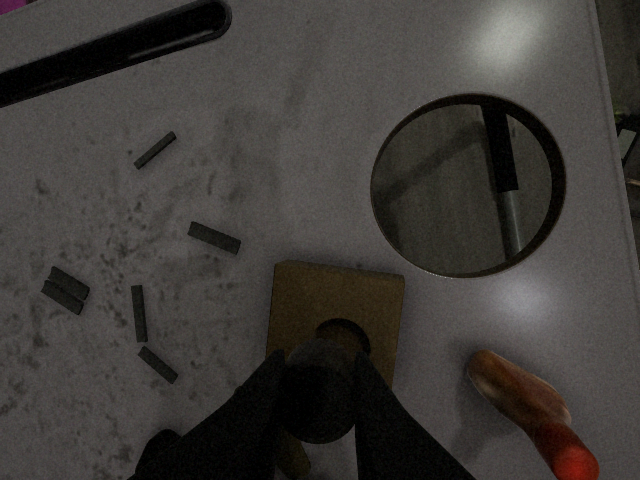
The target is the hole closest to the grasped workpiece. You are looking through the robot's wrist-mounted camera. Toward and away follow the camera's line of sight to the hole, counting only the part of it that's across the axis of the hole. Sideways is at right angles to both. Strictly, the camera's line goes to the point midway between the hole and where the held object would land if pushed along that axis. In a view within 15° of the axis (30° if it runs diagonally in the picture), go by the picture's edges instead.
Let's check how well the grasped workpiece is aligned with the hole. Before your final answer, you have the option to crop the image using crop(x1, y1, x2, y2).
crop(250, 270, 420, 440)
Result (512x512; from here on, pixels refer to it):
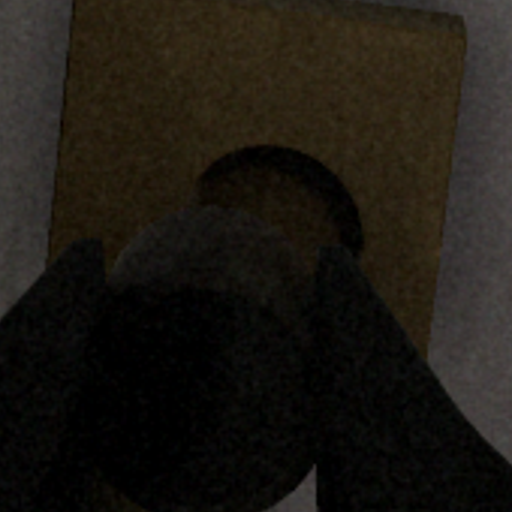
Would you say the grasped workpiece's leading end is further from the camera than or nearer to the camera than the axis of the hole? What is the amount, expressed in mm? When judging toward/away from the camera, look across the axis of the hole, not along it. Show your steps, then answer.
Leading end at x=211, y=311, hole at x=270, y=235
Gap along the axis ≈ 32.4 mm
Pushed straight in, it lands at x=258, y=214
Its miss has a component of 13.3 px nearer to the camera
Scale that way ≈ 6.74 px/mm
Offset = 13.3 / 6.74 = 2.0 mm
Answer: nearer, 2.0 mm
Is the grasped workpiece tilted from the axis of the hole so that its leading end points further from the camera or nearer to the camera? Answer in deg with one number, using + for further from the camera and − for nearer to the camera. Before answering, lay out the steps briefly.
If it were straight, the grasped workpiece would be seen about 27° from end-on
It's seen about 23° from end-on
Its tail end leans 27 - 23 = 4° nearer to the camera, so its leading end points further from the camera
Answer: +4
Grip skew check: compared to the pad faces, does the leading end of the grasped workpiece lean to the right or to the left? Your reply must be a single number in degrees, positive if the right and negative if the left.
0
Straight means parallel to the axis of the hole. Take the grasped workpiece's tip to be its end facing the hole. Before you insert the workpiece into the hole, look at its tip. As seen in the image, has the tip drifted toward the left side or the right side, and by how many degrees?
The left side, 9 degrees
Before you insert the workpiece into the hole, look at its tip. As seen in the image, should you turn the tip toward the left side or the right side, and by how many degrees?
The right side, 9 degrees
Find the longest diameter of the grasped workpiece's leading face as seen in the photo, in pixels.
217 px
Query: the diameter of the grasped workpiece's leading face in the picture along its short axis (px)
211 px
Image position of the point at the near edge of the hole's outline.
x=307, y=154
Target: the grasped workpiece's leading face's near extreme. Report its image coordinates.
x=254, y=213
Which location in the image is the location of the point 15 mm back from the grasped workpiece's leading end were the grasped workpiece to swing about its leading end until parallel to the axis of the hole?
x=179, y=377
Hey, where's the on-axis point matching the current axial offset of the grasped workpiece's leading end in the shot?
x=226, y=339
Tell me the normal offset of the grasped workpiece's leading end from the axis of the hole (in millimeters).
3.4 mm
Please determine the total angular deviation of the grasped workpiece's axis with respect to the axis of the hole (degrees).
10 deg
